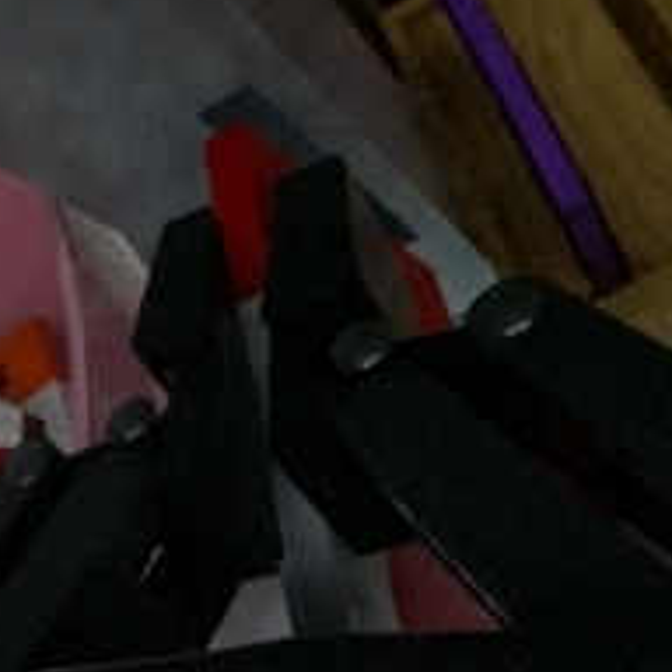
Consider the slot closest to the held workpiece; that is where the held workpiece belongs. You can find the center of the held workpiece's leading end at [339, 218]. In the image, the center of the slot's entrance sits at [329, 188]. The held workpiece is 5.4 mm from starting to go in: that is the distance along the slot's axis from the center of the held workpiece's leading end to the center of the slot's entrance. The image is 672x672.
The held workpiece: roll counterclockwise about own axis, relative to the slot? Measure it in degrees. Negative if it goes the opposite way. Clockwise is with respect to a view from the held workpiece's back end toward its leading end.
+3.0
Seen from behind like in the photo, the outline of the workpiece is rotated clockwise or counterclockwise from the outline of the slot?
counterclockwise
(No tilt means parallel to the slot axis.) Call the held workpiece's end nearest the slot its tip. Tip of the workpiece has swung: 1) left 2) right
2
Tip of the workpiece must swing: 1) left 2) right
1
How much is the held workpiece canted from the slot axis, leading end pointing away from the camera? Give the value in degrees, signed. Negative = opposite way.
+2.4
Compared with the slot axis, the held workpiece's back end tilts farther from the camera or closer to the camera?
closer
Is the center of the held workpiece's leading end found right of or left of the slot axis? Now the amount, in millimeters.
0.0 mm
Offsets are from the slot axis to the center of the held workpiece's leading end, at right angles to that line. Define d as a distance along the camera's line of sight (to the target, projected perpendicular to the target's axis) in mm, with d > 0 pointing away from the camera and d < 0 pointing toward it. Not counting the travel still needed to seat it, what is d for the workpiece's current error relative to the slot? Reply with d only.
-1.6
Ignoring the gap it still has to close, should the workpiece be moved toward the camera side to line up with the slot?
No
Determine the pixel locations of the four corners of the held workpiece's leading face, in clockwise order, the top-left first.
[201, 140], [240, 117], [435, 270], [405, 284]
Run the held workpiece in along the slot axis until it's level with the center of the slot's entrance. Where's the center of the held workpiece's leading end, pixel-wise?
[326, 182]
